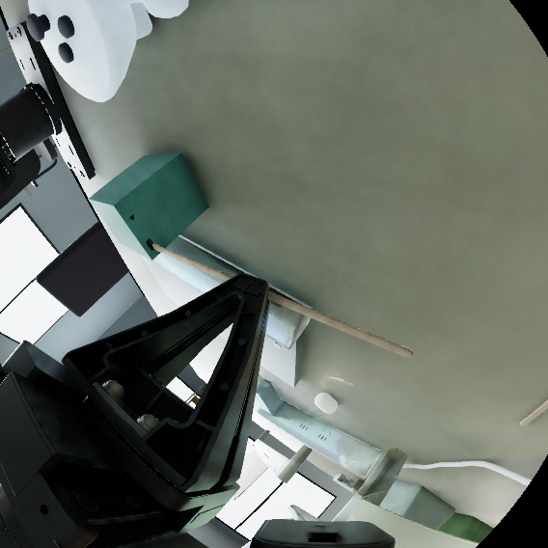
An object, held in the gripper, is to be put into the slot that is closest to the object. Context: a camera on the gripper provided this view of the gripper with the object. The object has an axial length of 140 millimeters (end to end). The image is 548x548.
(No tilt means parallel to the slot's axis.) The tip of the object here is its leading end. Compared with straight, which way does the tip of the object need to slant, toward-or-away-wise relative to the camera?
Away from the camera
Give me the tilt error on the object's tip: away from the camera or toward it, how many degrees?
Toward the camera, 7°
